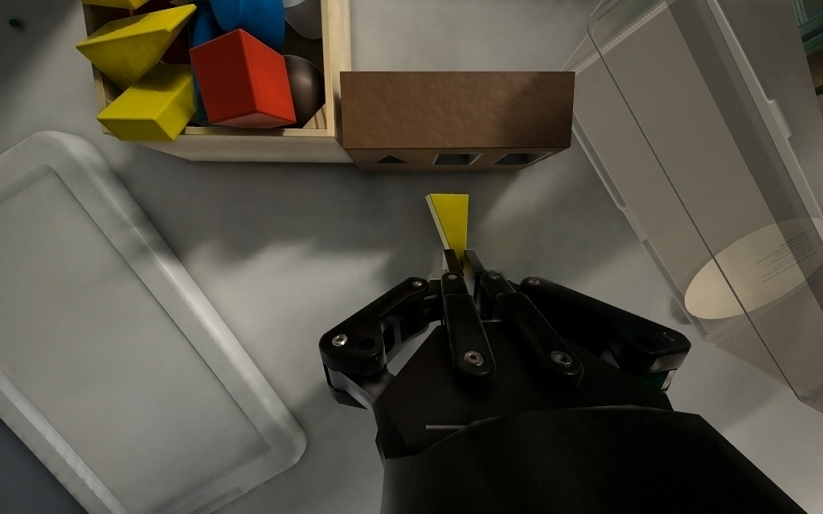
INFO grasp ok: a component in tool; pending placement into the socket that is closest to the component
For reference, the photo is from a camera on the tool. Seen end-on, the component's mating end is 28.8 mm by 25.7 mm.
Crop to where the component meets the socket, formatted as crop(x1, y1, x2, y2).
crop(380, 120, 530, 270)
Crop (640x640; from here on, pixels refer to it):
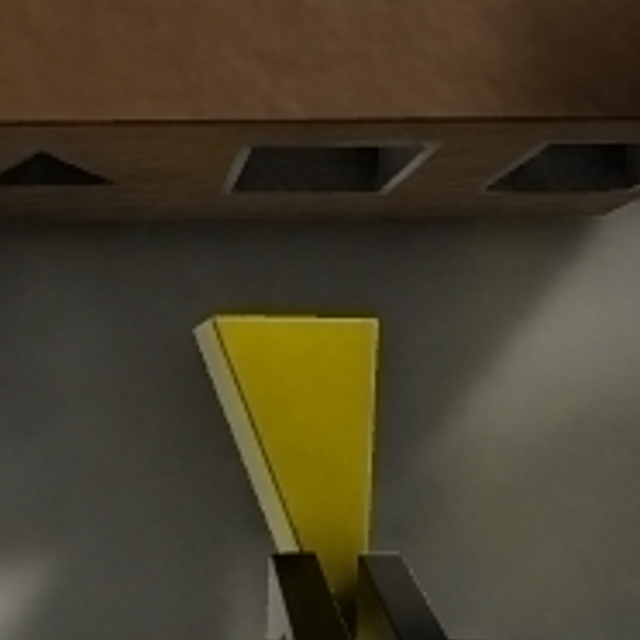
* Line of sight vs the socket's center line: 76 degrees
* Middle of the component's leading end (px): (279, 323)
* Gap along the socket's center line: 24.9 mm
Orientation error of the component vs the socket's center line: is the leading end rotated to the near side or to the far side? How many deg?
2 degrees to the near side
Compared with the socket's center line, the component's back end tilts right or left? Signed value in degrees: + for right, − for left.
-2
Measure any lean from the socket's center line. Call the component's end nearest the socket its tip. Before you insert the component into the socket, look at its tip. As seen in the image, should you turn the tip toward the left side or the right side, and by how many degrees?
The left side, 2 degrees
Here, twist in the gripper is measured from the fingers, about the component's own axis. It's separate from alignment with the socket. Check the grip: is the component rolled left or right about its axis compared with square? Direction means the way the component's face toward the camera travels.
Right
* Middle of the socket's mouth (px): (321, 171)
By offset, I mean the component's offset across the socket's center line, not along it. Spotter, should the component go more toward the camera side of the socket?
No
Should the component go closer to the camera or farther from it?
Farther
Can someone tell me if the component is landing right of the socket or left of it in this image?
It's landing left of it.
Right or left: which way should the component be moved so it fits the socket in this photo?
right
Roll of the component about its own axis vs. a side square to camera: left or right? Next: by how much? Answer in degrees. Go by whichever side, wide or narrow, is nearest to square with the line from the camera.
10 degrees right
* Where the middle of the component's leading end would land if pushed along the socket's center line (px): (279, 165)
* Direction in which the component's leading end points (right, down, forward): [0.01, -0.98, -0.18]
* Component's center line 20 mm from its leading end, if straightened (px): (279, 446)
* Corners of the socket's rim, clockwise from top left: (253, 146), (429, 145), (378, 192), (229, 194)
